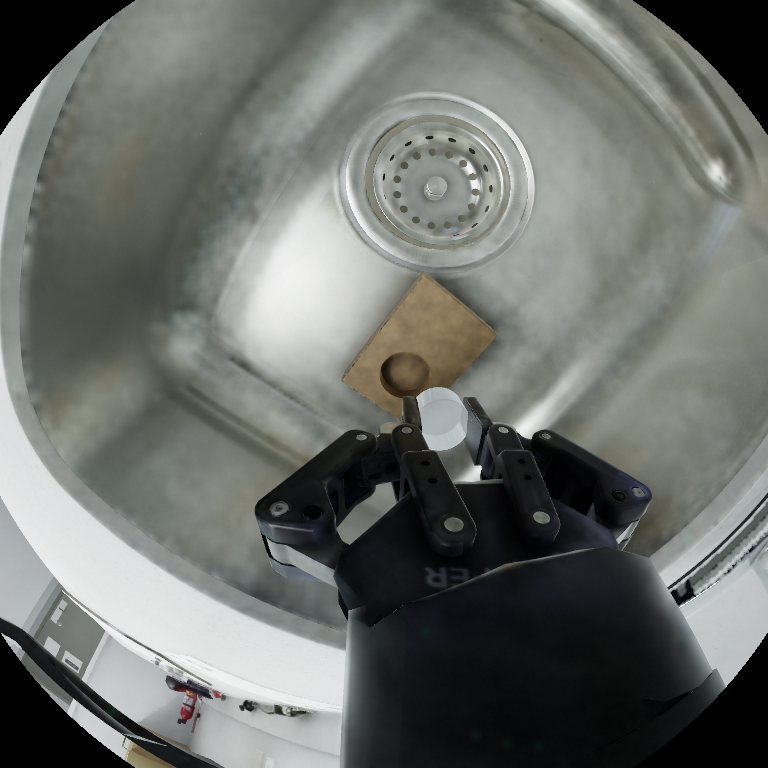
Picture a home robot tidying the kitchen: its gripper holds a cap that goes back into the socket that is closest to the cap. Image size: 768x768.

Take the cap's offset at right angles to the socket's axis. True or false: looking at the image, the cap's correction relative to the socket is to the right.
False
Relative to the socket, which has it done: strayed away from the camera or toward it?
away
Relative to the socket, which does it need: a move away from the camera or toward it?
toward
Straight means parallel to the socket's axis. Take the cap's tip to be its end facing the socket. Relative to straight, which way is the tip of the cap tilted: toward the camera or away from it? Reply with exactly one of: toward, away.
away
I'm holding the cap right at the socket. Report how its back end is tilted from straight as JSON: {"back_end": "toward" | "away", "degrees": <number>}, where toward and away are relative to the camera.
{"back_end": "toward", "degrees": 6.8}
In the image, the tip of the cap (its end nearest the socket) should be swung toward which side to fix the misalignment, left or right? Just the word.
right
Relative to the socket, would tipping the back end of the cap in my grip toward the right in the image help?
No
